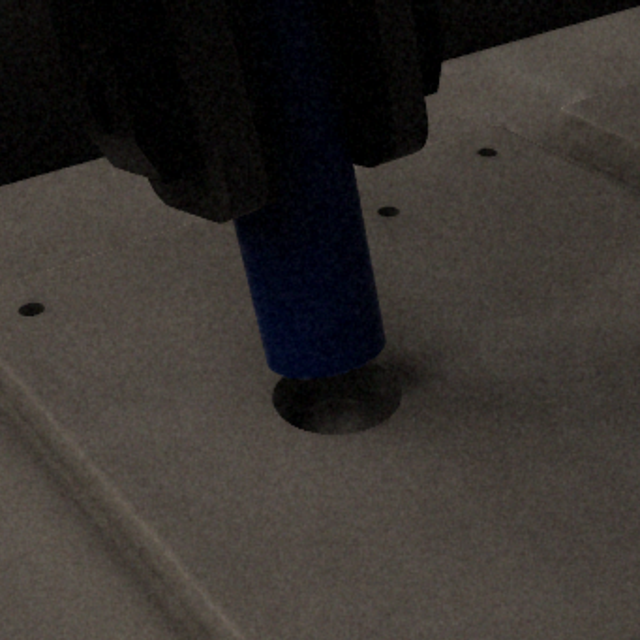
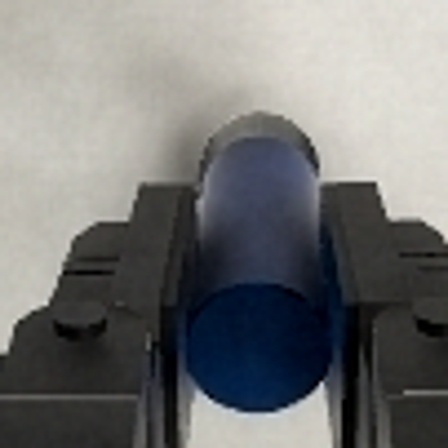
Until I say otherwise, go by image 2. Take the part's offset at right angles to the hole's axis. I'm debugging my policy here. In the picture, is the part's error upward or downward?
Downward
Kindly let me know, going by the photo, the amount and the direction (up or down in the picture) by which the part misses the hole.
Down, 1.8 mm
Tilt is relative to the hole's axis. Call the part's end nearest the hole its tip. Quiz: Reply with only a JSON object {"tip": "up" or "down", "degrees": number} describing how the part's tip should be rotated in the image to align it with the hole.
{"tip": "down", "degrees": 14}
